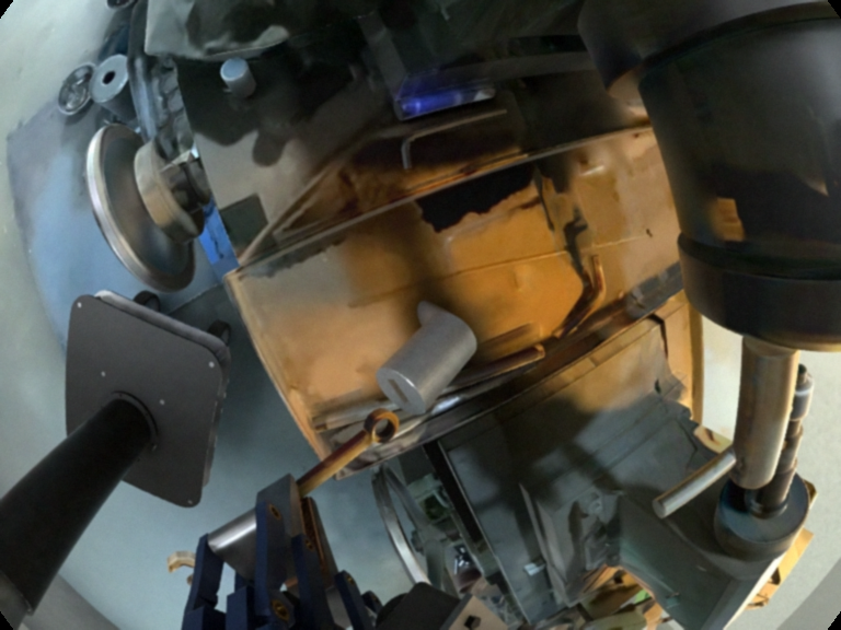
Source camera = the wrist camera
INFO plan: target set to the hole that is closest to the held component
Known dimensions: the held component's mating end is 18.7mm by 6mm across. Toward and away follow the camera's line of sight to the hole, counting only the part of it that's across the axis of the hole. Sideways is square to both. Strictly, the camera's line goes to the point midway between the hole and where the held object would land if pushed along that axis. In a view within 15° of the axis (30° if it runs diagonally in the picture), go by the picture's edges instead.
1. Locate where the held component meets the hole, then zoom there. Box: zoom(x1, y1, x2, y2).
zoom(290, 330, 470, 510)
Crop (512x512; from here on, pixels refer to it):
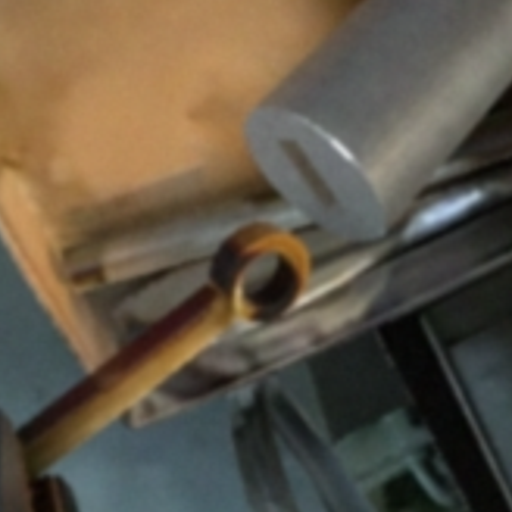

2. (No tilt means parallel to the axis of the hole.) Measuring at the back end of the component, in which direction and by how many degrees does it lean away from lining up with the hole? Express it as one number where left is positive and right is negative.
+8°

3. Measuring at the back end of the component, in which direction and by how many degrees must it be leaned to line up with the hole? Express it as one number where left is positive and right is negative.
-8°

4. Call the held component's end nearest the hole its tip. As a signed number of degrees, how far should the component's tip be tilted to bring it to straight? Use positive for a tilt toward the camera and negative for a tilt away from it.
-8°

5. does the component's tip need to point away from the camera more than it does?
yes

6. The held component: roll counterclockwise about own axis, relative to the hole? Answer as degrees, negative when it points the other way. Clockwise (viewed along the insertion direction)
-14

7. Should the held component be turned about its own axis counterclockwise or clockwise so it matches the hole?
Counterclockwise

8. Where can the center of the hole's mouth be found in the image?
(312, 177)

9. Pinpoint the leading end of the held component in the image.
(297, 242)

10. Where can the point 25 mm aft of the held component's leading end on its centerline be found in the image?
(197, 323)

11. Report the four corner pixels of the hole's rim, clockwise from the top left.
(276, 140), (295, 140), (347, 214), (327, 211)

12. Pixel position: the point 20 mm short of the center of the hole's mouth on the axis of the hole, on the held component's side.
(246, 246)

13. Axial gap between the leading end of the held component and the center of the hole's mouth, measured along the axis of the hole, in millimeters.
12.7 mm

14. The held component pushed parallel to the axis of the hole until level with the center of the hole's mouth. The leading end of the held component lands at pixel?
(337, 198)

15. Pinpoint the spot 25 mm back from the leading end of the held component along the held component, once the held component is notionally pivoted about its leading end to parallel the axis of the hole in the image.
(211, 334)
